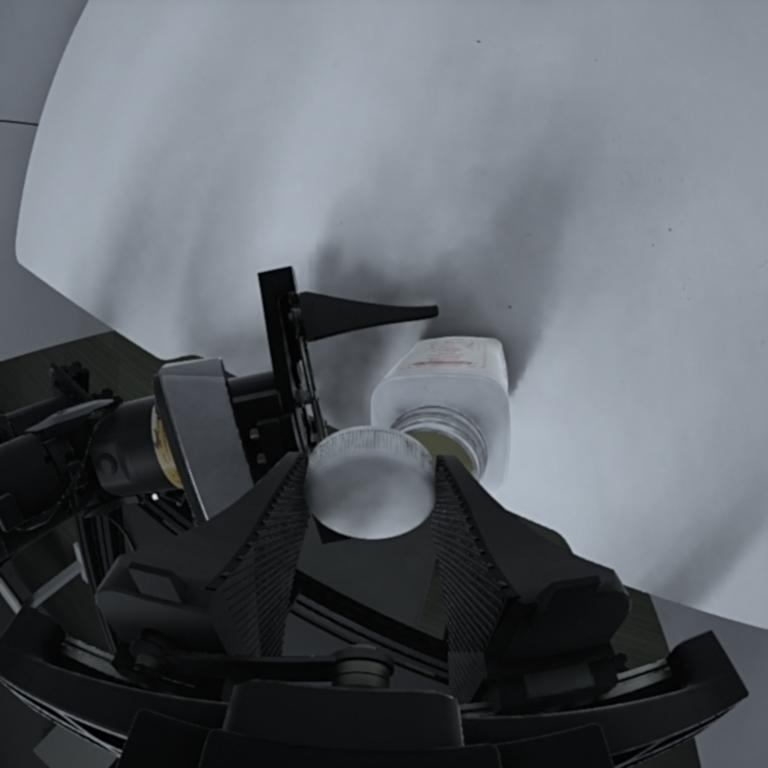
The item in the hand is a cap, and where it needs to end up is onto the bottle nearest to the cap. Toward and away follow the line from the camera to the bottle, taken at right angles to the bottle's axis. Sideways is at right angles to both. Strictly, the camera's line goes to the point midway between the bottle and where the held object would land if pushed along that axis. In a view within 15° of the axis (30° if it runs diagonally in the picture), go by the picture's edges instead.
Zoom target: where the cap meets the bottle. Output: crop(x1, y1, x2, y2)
crop(300, 290, 650, 640)
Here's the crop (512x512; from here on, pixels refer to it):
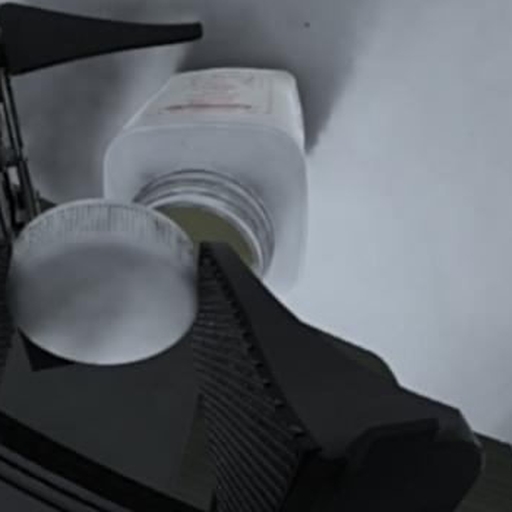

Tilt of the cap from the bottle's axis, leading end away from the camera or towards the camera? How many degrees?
9 degrees towards

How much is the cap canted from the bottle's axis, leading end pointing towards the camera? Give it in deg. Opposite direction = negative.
9

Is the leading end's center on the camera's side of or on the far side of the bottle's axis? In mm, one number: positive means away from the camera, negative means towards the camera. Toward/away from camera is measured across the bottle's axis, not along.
0

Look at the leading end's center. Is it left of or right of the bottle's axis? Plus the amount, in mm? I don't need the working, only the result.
17 mm left

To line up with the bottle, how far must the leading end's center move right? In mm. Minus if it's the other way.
17
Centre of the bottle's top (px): (187,269)
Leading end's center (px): (104,270)
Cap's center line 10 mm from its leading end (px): (102,305)
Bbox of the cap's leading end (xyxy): [12, 197, 196, 329]
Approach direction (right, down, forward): [0.27, -0.27, 0.92]
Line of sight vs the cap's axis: 45 degrees
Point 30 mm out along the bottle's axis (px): (160,343)
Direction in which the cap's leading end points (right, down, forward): [0.00, -0.52, 0.85]
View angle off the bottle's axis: 31 degrees
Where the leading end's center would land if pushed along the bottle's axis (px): (124,238)
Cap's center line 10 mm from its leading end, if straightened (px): (89,294)
